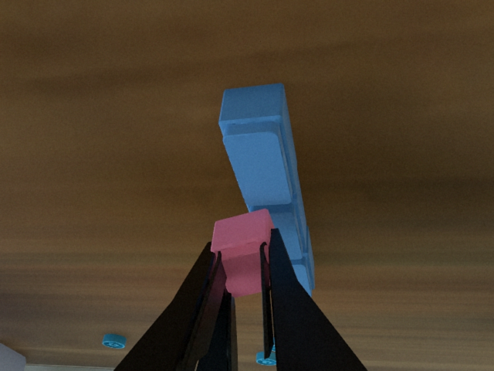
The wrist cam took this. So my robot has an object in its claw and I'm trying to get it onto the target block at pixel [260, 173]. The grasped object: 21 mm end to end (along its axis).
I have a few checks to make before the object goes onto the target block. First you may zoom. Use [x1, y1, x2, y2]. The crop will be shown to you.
[130, 70, 380, 320]
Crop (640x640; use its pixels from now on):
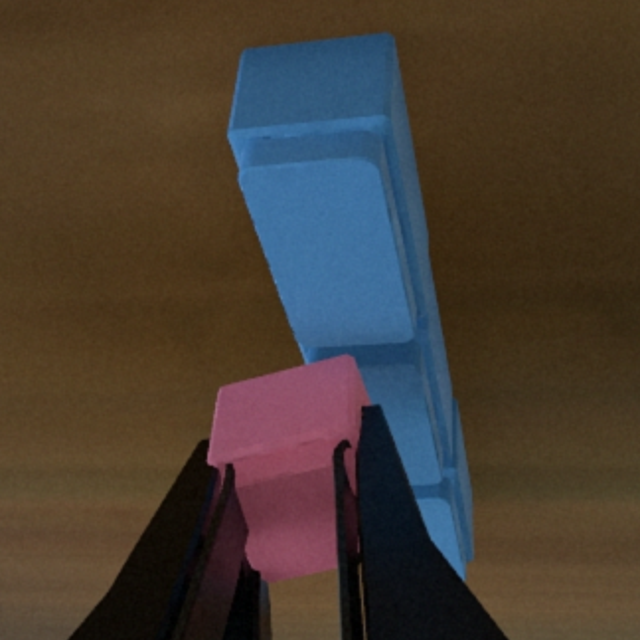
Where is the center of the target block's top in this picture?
[333, 264]
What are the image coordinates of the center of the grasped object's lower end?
[305, 423]
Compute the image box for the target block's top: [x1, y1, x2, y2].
[232, 156, 418, 350]
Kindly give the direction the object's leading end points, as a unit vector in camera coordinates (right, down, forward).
[0.03, -0.52, 0.85]
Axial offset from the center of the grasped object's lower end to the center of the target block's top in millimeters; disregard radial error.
9 mm
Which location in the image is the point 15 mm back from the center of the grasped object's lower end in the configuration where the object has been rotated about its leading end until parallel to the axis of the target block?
[297, 520]
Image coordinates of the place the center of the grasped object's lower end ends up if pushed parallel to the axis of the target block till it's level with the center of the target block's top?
[310, 368]
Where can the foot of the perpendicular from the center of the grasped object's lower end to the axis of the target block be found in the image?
[329, 323]
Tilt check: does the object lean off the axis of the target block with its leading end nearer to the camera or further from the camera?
further
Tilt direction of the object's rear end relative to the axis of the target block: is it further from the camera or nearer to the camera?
nearer
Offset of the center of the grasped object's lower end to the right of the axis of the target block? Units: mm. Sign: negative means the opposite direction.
-2
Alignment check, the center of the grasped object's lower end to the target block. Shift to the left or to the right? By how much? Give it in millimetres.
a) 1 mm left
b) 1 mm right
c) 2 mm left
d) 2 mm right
d
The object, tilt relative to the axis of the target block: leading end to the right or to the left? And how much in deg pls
2° left
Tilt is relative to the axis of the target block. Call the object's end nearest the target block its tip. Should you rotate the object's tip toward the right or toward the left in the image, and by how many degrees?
Toward the right, 2°
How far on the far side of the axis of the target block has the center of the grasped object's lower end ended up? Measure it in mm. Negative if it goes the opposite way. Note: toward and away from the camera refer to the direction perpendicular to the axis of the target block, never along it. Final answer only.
+25
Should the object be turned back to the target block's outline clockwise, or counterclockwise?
clockwise
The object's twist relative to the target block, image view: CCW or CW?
CCW
